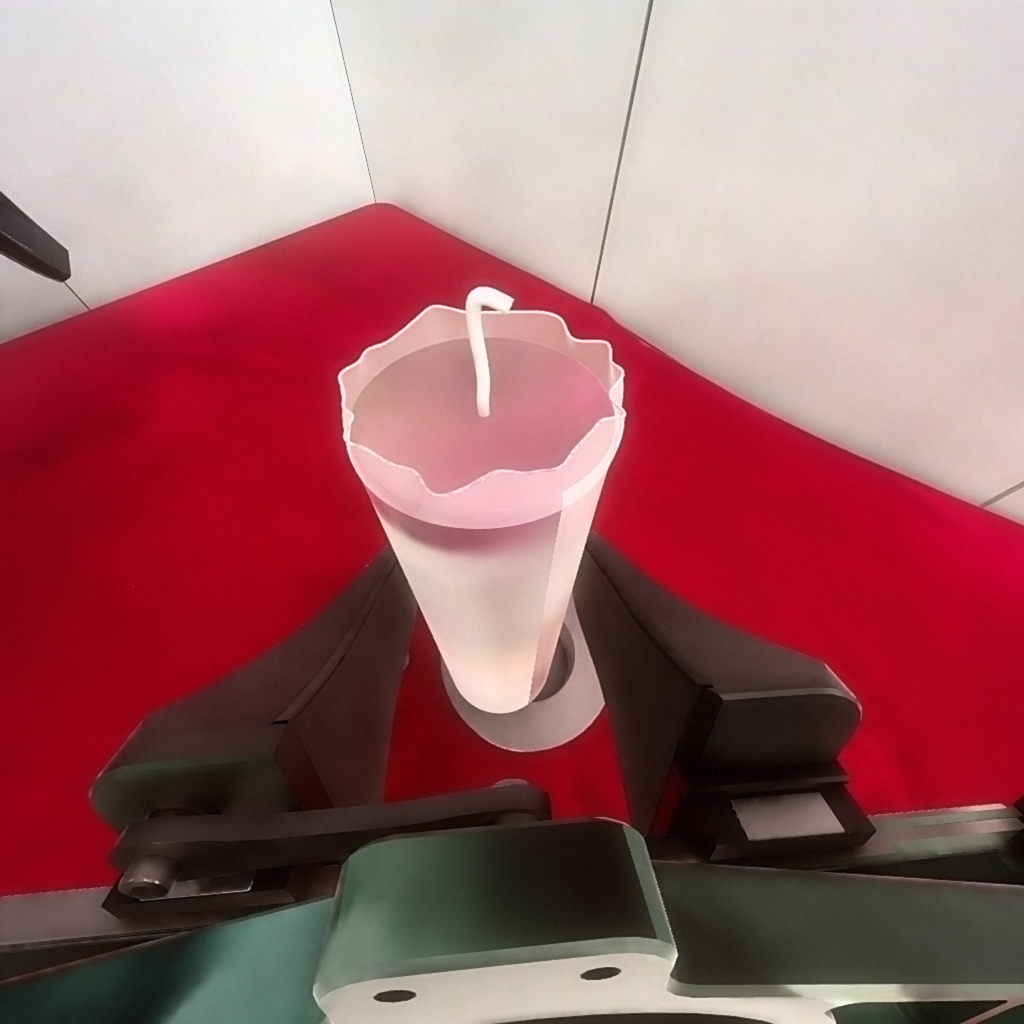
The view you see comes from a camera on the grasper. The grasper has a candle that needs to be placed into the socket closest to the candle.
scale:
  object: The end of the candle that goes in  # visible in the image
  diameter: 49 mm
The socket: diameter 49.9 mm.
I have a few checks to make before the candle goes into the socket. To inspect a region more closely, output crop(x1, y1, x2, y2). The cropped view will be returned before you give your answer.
crop(260, 450, 680, 870)
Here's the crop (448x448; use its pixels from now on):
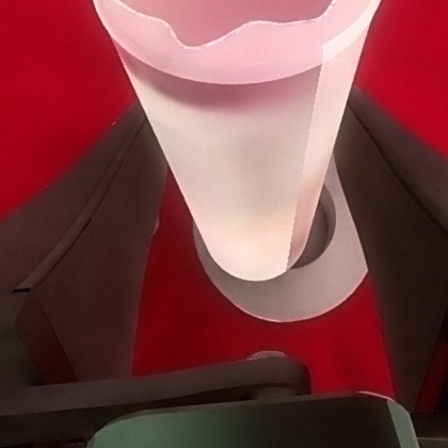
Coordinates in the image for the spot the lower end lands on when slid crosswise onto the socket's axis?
(286, 209)
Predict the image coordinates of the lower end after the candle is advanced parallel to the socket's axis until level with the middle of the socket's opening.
(255, 227)
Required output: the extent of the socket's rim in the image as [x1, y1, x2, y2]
[235, 164, 335, 269]
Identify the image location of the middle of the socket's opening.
(285, 213)
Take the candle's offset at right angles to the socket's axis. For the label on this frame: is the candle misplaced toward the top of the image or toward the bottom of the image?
Bottom
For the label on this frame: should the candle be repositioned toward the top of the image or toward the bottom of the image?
Top
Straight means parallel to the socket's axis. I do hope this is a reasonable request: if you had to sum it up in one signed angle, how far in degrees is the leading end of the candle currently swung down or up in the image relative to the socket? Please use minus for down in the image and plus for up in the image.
-5°
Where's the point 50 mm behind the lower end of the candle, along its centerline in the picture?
(253, 184)
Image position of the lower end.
(255, 223)
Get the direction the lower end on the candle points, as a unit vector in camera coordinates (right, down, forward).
[-0.01, 0.59, 0.81]
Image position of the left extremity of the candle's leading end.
(203, 223)
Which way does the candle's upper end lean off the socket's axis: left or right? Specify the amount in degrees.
left, 1 deg
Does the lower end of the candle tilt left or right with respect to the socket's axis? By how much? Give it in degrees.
right, 1 deg
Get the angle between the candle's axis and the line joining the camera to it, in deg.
16 deg
